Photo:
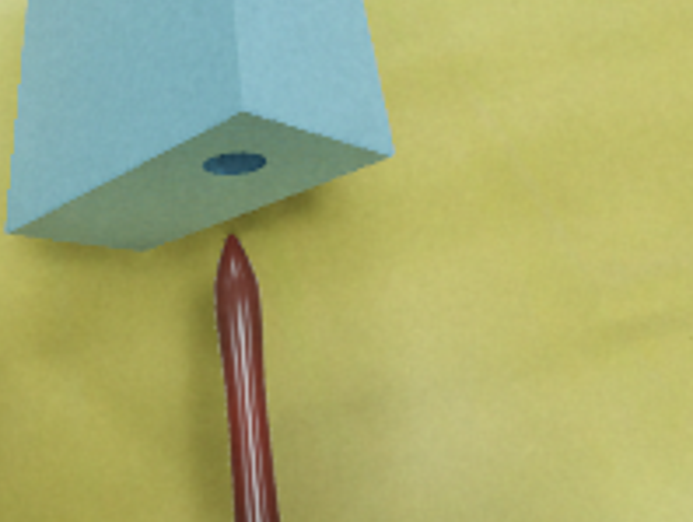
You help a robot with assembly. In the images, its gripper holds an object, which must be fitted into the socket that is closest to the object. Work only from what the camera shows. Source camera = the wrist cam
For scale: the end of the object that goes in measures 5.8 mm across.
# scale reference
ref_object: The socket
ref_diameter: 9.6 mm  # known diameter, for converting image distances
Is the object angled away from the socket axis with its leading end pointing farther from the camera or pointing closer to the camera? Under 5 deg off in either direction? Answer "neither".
neither
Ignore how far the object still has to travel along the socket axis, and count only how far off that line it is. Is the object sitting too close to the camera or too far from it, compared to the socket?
Too close
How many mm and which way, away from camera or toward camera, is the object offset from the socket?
9.4 mm toward the camera.
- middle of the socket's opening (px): (234,164)
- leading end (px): (231,232)
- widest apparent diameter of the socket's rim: 64 px
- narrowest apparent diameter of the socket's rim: 22 px
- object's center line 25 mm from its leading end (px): (252,466)
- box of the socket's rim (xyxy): [202, 152, 266, 175]
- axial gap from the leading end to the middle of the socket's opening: 12.3 mm
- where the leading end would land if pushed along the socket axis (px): (224,141)
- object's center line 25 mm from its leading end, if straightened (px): (248,466)
